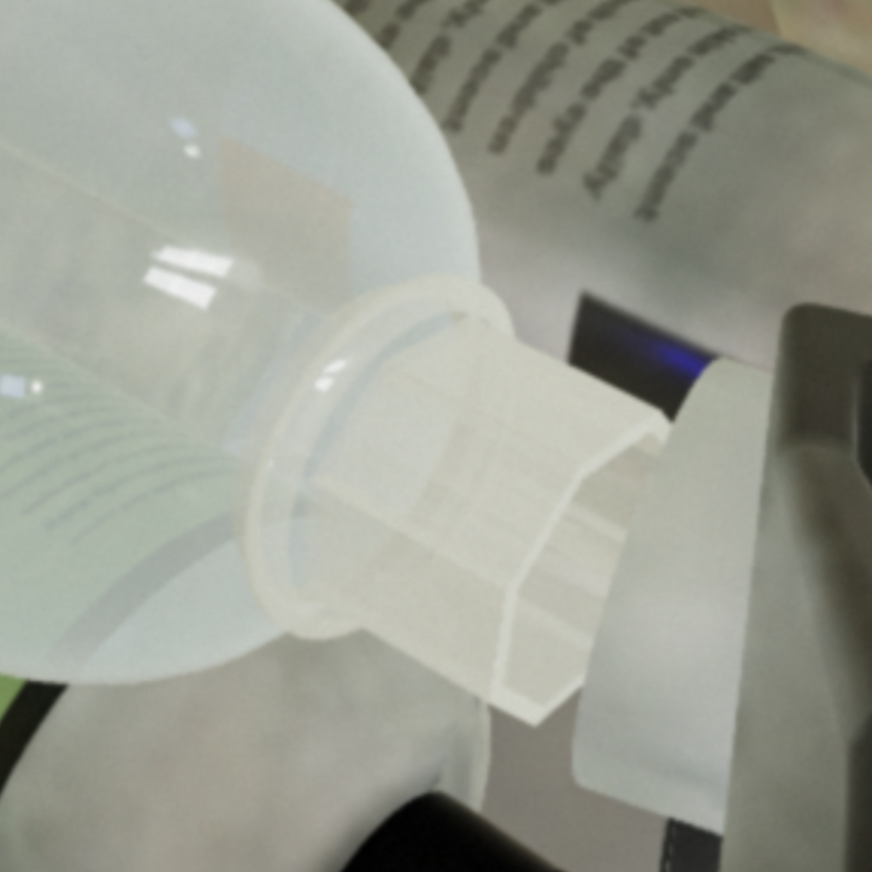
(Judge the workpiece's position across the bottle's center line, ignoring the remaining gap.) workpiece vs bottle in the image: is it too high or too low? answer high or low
high
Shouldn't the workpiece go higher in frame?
No
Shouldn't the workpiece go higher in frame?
No
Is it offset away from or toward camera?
Toward
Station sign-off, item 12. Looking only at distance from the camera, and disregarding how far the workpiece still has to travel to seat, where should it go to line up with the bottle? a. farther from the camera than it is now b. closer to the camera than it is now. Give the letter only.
a
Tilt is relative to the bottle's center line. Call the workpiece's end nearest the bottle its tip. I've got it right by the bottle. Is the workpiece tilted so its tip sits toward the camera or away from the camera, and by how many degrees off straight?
Tip toward the camera, 12°
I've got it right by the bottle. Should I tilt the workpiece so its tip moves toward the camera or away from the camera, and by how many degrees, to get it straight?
Tip away from the camera, 12°
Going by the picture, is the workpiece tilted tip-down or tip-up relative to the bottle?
tip-down
